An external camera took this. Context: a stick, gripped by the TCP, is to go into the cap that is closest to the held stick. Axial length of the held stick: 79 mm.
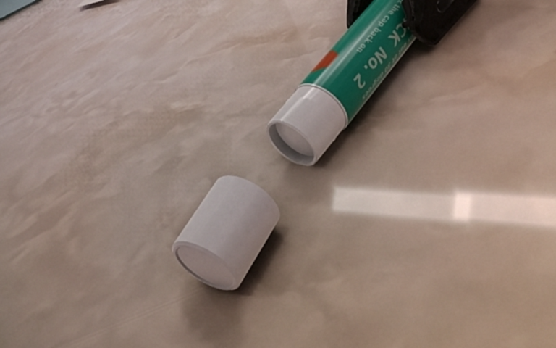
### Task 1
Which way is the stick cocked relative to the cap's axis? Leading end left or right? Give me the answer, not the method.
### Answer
left
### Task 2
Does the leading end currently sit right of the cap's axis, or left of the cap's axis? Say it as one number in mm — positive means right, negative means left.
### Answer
1.7
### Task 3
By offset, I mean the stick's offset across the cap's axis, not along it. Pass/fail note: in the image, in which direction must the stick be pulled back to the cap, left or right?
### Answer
Left
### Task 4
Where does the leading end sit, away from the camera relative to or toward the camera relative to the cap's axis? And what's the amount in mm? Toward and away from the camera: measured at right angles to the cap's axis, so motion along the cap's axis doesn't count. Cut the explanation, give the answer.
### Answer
away, 0.4 mm
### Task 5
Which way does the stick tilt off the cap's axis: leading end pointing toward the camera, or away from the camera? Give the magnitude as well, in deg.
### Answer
away, 8°
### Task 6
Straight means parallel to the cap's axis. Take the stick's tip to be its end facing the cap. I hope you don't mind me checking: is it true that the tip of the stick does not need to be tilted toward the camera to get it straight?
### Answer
No
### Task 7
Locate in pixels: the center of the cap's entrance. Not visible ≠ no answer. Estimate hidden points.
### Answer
(246, 201)
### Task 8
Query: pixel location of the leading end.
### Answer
(290, 144)
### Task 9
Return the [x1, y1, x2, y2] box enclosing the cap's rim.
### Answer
[216, 177, 278, 224]
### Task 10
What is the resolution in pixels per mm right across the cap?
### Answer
3.8
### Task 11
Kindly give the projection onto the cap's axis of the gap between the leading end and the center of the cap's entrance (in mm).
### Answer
23.8 mm
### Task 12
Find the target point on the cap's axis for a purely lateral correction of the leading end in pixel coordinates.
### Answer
(286, 140)
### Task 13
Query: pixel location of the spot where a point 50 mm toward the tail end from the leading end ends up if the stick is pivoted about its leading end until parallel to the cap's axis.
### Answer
(354, 43)
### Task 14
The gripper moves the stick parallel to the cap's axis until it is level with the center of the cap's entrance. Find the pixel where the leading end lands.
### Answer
(252, 205)
